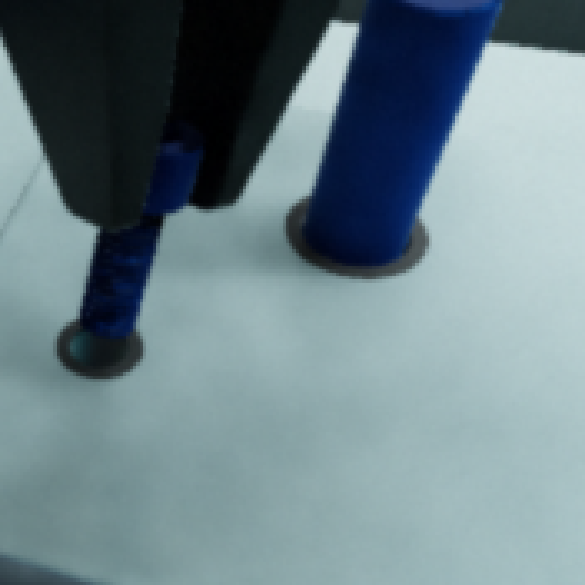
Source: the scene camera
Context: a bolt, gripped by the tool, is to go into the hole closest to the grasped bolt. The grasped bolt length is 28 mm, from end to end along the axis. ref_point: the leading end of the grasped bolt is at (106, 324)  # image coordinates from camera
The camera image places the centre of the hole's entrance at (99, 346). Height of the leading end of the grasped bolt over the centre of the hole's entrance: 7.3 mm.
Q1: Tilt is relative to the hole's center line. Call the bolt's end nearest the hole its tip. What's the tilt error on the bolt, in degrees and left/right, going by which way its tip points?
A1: 8.0° left
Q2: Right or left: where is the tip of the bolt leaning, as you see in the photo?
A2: left
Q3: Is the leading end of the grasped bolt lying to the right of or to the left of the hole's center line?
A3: right
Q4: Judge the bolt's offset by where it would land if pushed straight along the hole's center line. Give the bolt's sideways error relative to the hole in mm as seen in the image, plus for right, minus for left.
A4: +0.7 mm
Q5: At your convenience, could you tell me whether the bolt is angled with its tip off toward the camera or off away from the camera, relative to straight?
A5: Toward
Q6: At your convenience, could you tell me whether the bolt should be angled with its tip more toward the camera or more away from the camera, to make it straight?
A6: Away
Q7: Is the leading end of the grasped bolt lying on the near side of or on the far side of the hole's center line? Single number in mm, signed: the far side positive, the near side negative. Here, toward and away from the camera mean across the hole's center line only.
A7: -2.7
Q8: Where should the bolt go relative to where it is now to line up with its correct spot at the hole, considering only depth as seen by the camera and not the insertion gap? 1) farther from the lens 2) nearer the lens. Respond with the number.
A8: 1
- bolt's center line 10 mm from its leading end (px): (121, 262)
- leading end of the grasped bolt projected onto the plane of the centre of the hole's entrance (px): (103, 359)
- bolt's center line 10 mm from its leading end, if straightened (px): (110, 270)
